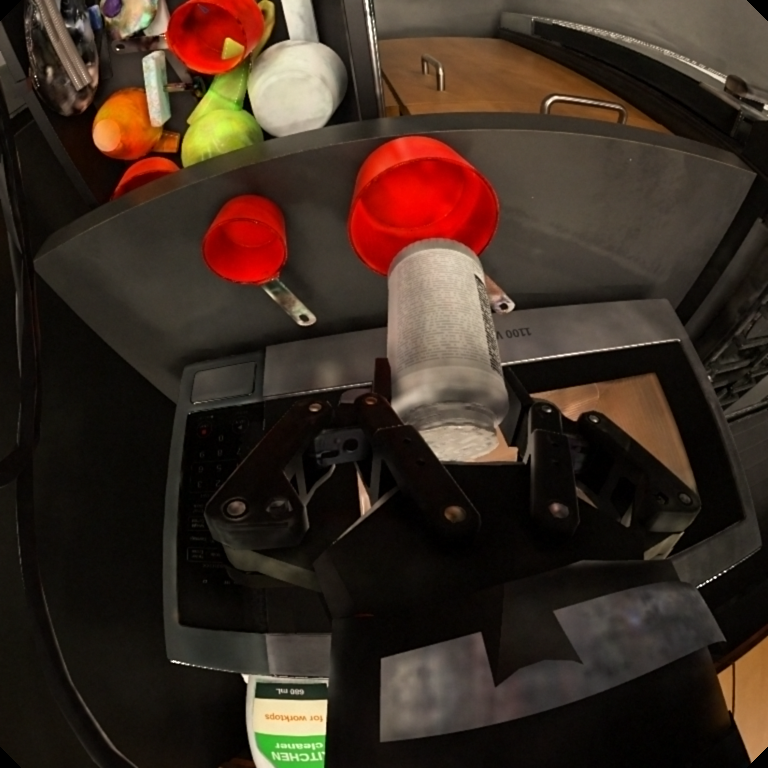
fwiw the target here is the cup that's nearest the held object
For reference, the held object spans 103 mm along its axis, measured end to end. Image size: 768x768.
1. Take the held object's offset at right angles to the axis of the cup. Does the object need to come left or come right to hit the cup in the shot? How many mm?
Right, 2.9 mm
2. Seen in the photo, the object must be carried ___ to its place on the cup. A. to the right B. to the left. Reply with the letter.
A
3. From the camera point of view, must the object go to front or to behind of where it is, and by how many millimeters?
To front, 9.8 mm
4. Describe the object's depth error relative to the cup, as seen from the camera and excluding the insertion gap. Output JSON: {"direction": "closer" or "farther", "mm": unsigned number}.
{"direction": "farther", "mm": 9.8}
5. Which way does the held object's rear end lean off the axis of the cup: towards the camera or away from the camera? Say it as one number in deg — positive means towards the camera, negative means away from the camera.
+4
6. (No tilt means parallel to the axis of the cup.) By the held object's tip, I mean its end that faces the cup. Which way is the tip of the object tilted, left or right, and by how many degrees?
Right, 7 degrees
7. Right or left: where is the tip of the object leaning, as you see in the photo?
right
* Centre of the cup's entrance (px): (425, 226)
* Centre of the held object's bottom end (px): (435, 272)
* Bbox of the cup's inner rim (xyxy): [351, 160, 496, 279]
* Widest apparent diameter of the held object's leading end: 90 px
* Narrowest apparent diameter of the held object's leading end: 66 px
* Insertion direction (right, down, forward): [-0.12, -0.87, 0.49]
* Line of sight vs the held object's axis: 42°
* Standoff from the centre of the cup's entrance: 29.8 mm
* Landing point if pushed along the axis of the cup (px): (425, 239)
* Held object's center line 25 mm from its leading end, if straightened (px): (444, 305)
